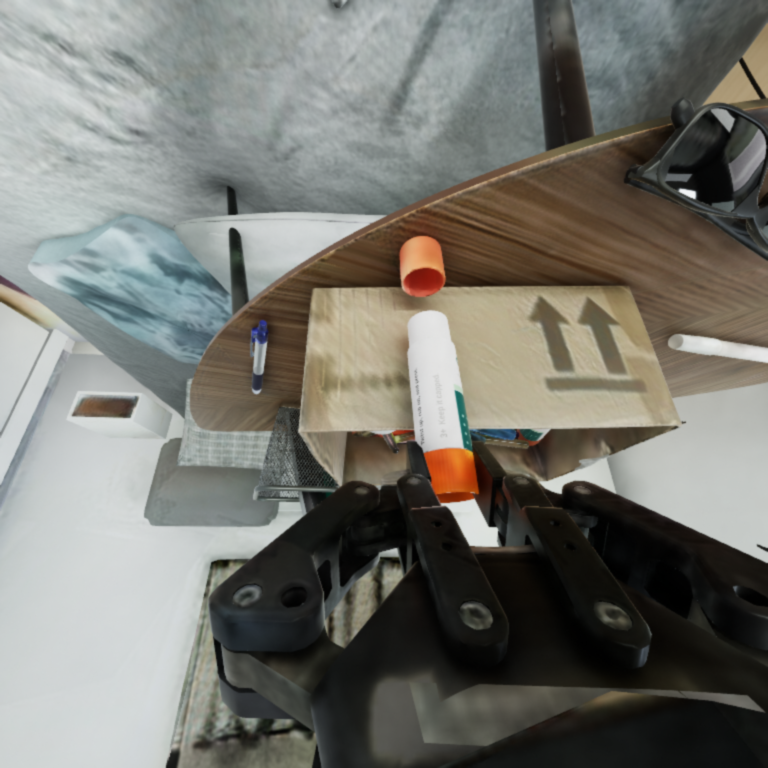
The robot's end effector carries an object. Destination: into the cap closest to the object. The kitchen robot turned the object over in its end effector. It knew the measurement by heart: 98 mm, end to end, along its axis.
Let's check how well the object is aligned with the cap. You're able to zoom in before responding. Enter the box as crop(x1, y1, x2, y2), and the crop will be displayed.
crop(320, 230, 580, 490)
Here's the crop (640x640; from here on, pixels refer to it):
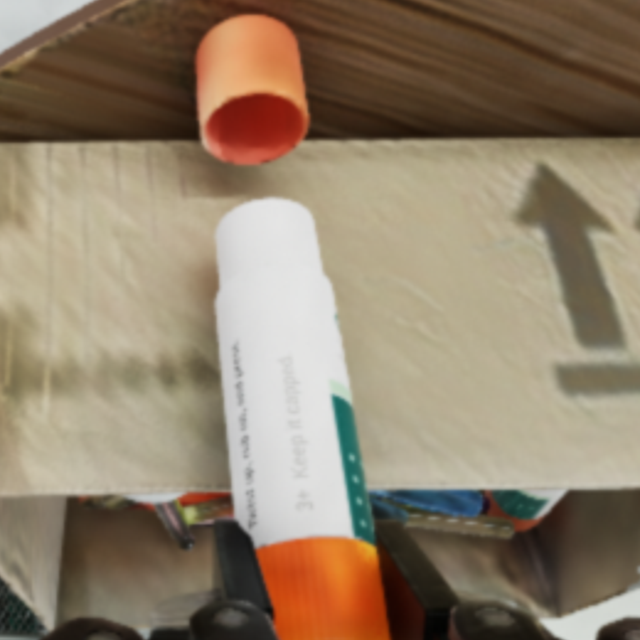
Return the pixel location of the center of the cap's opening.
[254, 129]
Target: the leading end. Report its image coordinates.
[264, 231]
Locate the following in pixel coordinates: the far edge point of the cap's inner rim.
[257, 162]
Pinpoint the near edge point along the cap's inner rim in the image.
[250, 93]
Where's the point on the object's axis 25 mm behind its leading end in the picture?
[276, 319]
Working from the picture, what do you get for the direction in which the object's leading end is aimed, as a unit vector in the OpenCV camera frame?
[-0.04, -0.87, 0.49]
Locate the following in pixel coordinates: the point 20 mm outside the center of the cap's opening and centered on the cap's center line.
[260, 196]
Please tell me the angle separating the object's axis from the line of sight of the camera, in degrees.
51
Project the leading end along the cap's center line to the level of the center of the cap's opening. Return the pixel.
[256, 149]
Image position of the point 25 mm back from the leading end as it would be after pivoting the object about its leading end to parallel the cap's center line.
[273, 323]
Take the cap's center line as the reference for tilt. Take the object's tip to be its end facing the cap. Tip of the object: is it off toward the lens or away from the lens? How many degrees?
Away from the lens, 4°
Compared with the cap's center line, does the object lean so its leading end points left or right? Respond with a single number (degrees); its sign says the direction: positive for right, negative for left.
-1
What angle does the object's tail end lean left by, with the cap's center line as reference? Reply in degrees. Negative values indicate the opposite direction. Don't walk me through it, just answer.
-1
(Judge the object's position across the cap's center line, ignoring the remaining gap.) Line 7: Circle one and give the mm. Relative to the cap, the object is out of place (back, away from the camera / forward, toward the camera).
Back, away from the camera, 7.4 mm
